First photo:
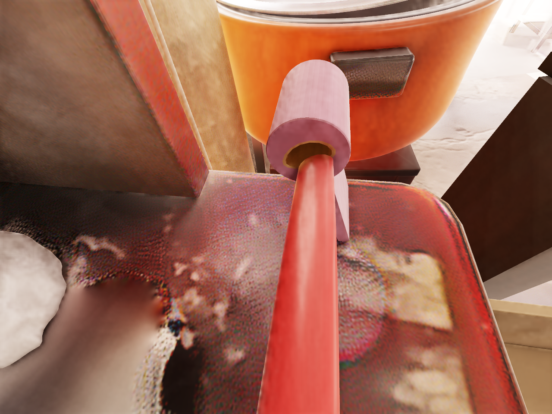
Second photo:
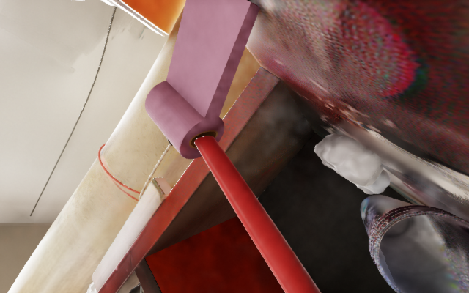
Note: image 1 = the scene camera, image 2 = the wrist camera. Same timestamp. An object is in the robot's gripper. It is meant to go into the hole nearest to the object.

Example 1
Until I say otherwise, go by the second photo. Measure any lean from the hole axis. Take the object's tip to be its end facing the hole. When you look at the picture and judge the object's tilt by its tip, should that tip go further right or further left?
The tip should go further left.
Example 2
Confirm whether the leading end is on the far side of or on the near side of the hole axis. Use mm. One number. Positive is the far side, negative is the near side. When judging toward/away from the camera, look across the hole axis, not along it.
-4
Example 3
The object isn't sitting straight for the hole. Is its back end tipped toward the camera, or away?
Away
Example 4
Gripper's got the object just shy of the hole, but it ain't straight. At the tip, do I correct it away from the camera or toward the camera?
Away
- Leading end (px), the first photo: (315, 161)
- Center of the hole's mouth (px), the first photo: (307, 155)
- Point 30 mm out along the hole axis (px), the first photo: (299, 217)
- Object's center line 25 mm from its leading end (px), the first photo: (311, 205)
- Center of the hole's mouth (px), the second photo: (203, 139)
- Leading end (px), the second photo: (203, 139)
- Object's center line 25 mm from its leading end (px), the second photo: (225, 171)
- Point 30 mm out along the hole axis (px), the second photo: (234, 172)
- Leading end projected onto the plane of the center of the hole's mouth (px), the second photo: (201, 137)
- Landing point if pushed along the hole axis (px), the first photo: (315, 158)
